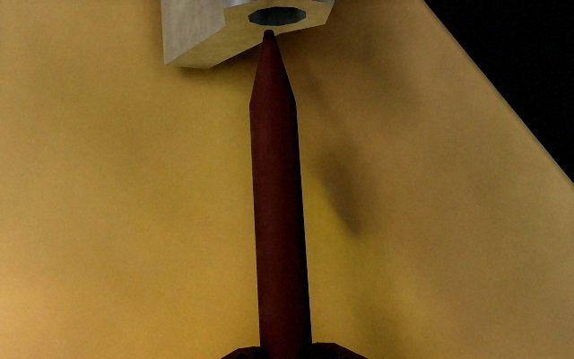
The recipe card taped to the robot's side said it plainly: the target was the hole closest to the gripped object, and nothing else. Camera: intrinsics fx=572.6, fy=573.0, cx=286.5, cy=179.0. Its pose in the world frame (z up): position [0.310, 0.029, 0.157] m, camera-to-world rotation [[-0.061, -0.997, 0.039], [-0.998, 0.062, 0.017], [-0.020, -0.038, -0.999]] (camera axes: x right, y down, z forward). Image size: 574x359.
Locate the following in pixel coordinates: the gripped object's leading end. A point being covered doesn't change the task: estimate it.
(268, 31)

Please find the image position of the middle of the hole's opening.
(277, 16)

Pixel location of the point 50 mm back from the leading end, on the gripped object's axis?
(282, 268)

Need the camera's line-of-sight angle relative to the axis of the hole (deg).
72°

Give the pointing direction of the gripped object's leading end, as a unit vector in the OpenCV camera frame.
[-0.06, -0.97, 0.25]

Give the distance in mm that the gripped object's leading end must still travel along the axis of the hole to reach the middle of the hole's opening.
1.7 mm

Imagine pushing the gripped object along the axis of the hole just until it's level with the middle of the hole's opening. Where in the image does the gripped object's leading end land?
(268, 24)

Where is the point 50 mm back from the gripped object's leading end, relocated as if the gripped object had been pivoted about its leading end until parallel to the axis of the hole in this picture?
(283, 267)

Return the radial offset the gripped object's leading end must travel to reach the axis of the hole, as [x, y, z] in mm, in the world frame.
[0.0, -2.1, 4.5]

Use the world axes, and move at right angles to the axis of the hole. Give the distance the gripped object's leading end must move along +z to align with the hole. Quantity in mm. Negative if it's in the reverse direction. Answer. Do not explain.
4.5

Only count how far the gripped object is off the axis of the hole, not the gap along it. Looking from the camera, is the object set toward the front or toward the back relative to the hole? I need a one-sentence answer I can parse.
It is set toward the back.

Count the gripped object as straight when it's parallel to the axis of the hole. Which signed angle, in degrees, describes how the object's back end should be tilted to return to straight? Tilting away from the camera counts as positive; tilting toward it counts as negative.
+12°

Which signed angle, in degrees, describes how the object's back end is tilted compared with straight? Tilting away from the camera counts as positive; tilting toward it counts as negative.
-12°

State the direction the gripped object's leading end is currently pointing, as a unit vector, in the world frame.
[0.98, 0.00, -0.21]

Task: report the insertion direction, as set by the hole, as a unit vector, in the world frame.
[1.00, 0.00, 0.00]

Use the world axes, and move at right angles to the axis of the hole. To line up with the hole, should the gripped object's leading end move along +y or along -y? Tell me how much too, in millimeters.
-y, 2.1 mm

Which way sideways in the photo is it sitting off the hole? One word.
left

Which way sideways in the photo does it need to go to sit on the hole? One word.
right

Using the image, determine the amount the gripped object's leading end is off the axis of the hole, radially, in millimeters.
5.0 mm
